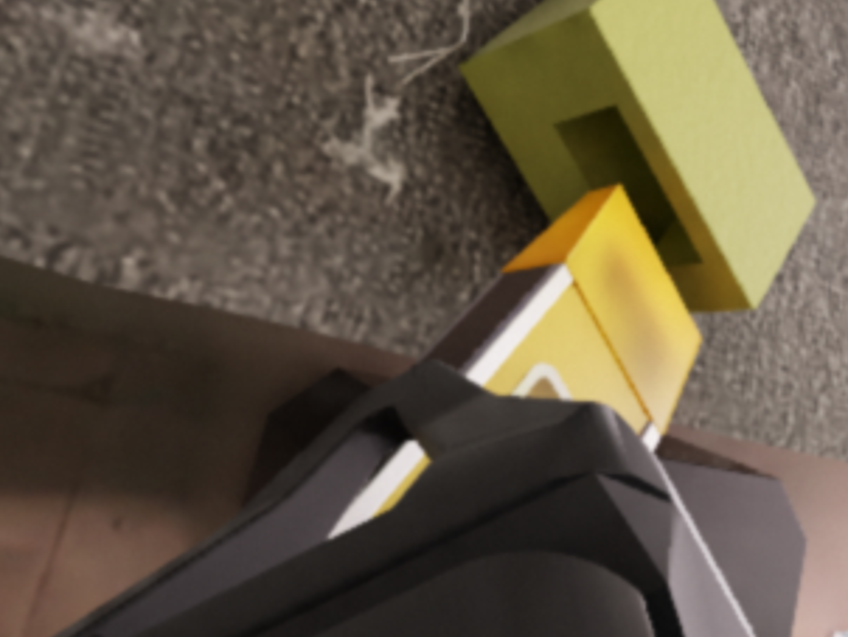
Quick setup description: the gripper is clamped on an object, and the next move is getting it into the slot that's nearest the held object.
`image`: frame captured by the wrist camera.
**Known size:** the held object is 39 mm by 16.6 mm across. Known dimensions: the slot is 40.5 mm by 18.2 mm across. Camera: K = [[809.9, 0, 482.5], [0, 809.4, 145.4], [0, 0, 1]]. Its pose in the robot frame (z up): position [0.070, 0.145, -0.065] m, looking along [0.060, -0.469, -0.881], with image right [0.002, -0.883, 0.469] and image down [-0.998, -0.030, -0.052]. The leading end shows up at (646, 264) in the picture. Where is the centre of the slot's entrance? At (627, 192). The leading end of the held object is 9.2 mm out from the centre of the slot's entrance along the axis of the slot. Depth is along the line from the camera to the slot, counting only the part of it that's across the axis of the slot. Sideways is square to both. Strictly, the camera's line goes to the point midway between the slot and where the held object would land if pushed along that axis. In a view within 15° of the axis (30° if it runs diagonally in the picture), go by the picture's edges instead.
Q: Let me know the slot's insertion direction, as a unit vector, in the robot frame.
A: [0.55, -0.79, -0.27]

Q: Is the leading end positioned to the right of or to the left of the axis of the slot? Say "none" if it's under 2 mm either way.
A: right

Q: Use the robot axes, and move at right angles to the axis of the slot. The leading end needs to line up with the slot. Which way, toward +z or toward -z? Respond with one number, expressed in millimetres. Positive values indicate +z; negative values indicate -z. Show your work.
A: Move to the right ≈ -12.5 mm, along [-0.61, -0.60, 0.51]
Move away from the viewer ≈ -4.4 mm, along [-0.57, -0.12, -0.81]
z: -12.5 × 0.51 + -4.4 × -0.81 = -2.8 mm
Final answer: -2.8

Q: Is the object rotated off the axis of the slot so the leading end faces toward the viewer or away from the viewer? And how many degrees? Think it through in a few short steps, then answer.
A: Leading end at (646, 264)
30 mm back along its center line: (579, 353)
If it were straight, that would be at (576, 360)
The difference has a component of 6.7 px toward the viewer
At about 2.97 px/mm, that's 6.7 / 2.97 = 2.3 mm
Its back end leans asin(2.3 / 30) = 4° that way, so its leading end points away from the viewer
Final answer: 4° away

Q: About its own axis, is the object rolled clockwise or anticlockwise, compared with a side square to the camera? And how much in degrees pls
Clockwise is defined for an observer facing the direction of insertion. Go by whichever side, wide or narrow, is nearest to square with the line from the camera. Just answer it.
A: 34° clockwise

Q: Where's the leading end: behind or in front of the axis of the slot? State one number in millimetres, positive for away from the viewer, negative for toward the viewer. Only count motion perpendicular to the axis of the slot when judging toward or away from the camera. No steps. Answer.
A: 4.4
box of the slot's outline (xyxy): [553, 104, 703, 270]
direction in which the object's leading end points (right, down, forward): [0.56, -0.45, 0.69]
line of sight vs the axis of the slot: 45°
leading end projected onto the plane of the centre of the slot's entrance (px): (665, 239)
